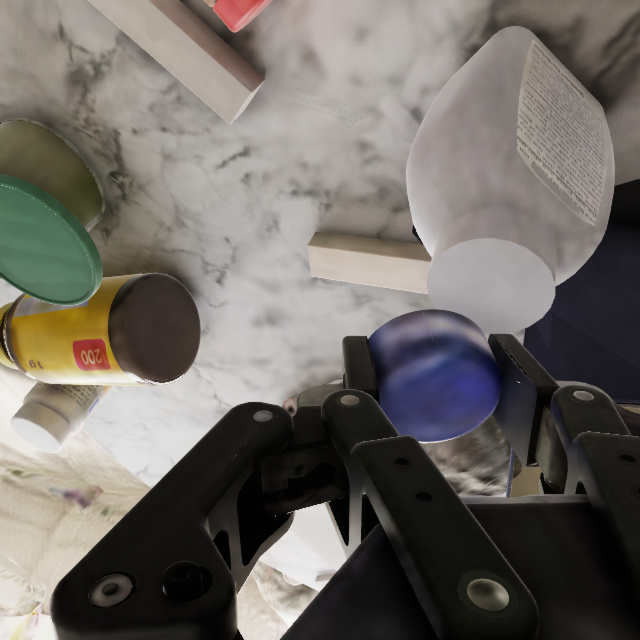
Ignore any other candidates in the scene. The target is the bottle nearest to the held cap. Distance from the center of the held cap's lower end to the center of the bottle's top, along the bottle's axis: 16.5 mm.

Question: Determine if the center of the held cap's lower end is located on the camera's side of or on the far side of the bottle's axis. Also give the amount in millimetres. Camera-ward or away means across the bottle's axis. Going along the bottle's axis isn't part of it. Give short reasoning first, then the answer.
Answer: Leading end at (423, 360), bottle at (487, 289)
Gap along the axis ≈ 16.5 mm
Pushed straight on, it lands at (433, 323)
Its miss has a component of 44.3 px away from the camera
Scale that way ≈ 2.46 px/mm
Offset = 44.3 / 2.46 = 18.0 mm
So: Far side, 18.0 mm
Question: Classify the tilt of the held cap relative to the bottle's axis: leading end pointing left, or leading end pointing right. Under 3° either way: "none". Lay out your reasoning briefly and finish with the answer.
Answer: Leading end at (423, 360)
10 mm back along its center line: (428, 384)
If it were straight, that would be at (416, 385)
The difference has a component of 11.8 px right
At about 3.58 px/mm, that's 11.8 / 3.58 = 3.3 mm
Its back end leans asin(3.3 / 10) = 19° that way, so its leading end points left
So: Left
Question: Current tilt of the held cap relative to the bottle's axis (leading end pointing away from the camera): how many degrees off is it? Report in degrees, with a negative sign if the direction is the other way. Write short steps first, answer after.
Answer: Leading end at (423, 360)
10 mm back along its center line: (428, 384)
If it were straight, that would be at (416, 385)
The difference has a component of 2.7 px towards the camera
At about 2.26 px/mm, that's 2.7 / 2.26 = 1.2 mm
Its back end leans asin(1.2 / 10) = 7° that way, so its leading end points away from the camera
So: 7
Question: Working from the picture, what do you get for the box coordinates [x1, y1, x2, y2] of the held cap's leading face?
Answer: [358, 308, 487, 405]
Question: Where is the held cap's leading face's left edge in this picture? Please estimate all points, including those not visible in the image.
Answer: (357, 359)
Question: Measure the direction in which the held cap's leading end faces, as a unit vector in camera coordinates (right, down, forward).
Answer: [-0.01, -0.62, 0.79]
